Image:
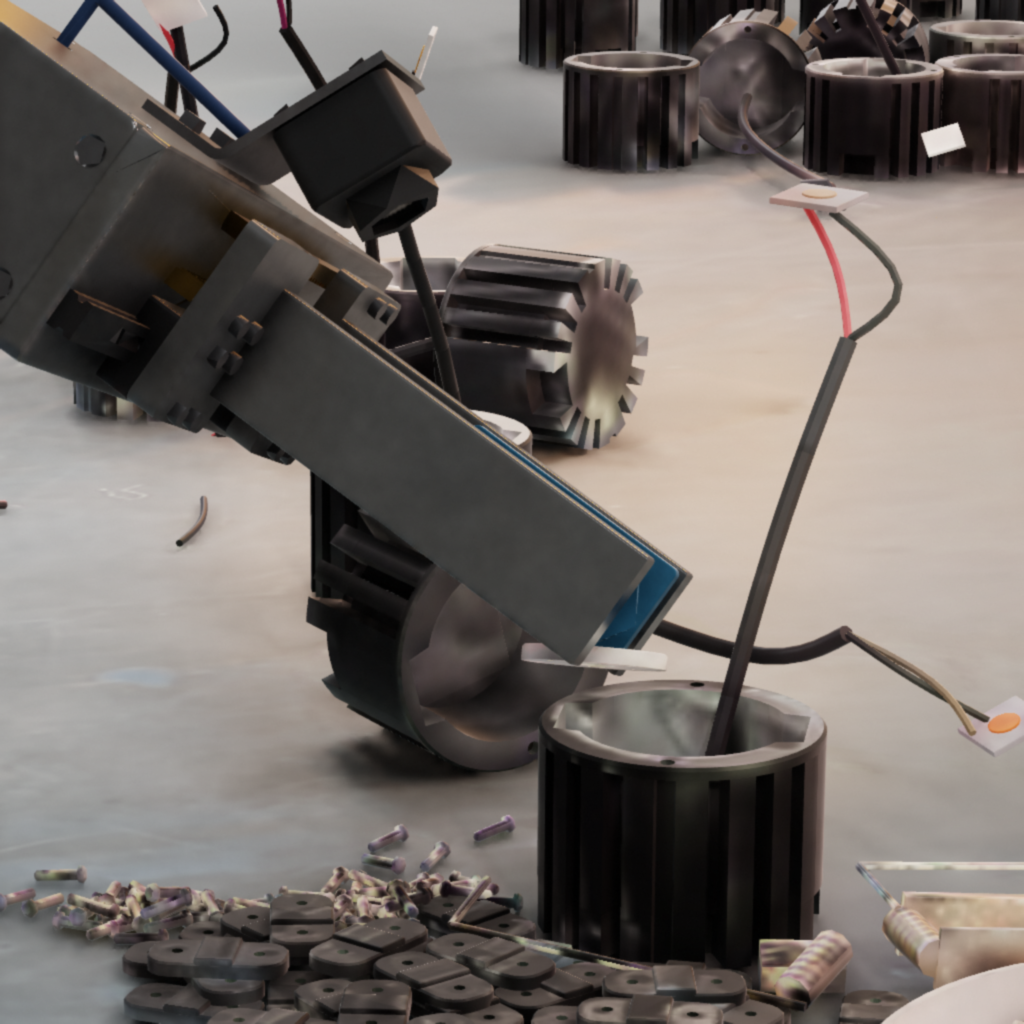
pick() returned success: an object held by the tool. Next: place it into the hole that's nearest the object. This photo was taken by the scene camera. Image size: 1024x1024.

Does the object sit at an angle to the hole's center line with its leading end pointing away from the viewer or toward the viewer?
toward

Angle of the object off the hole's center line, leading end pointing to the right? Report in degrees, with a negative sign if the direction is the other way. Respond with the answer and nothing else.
-3.4

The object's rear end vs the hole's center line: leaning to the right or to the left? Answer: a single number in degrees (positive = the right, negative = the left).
3.4

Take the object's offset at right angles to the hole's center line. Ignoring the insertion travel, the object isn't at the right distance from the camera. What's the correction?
Bring it closer to the camera.
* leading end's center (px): [593, 665]
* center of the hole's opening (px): [682, 722]
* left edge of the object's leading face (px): [521, 659]
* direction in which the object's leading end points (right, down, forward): [-0.08, 0.99, -0.08]
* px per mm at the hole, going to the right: 5.7
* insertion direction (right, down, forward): [-0.01, 0.97, 0.26]
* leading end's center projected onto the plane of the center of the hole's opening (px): [593, 716]
